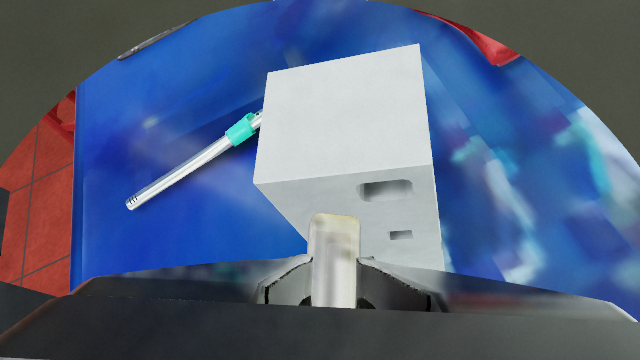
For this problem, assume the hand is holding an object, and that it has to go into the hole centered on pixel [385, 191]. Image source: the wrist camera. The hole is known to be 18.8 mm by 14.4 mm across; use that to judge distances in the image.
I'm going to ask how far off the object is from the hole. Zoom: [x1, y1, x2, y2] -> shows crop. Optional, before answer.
[170, 80, 450, 360]
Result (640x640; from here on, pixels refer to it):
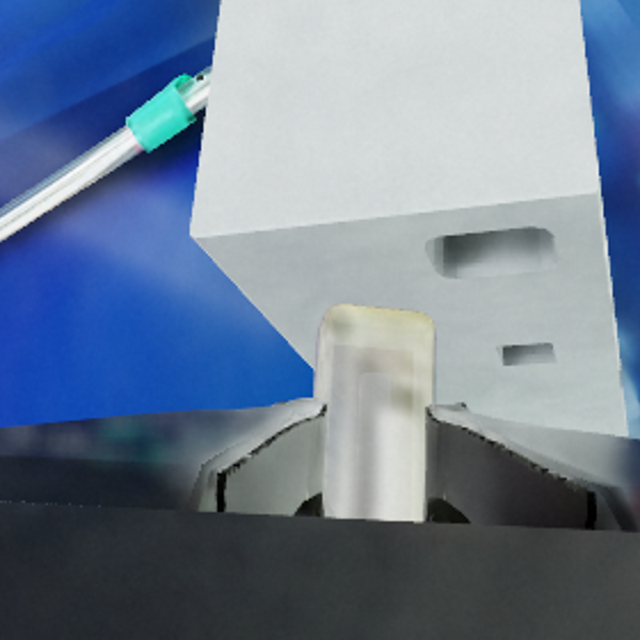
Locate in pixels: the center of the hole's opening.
(491, 254)
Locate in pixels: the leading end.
(375, 314)
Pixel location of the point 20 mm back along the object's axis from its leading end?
(370, 471)
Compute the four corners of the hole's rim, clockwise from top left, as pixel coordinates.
(419, 238), (551, 224), (560, 269), (439, 280)
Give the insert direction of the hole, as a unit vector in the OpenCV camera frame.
[0.04, -0.88, 0.48]
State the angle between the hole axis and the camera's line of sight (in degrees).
63°
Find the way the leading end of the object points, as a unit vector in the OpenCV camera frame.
[0.05, -0.91, 0.42]
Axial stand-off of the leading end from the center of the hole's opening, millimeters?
15.8 mm
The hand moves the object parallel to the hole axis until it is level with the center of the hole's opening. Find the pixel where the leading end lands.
(378, 208)
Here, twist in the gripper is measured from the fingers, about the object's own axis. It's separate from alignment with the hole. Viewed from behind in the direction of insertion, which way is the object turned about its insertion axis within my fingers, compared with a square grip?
Clockwise
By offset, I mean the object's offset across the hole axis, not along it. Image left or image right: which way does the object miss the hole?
Image left
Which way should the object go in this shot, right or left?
It should go right.
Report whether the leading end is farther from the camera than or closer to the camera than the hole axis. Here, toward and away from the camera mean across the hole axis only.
Closer
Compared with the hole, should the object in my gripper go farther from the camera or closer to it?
It should go farther from the camera.
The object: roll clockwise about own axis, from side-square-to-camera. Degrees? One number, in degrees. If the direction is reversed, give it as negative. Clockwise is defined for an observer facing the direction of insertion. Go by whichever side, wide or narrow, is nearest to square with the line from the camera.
10
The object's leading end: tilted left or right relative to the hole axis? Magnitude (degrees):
Right, 1°
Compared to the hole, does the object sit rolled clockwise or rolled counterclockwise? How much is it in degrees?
Clockwise, 26°
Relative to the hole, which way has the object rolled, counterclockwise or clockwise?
Clockwise
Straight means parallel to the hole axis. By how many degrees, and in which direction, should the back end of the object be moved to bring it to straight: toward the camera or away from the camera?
4°, toward the camera
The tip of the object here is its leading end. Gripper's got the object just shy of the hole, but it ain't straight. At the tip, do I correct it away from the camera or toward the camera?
Away
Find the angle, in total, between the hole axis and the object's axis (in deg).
4°
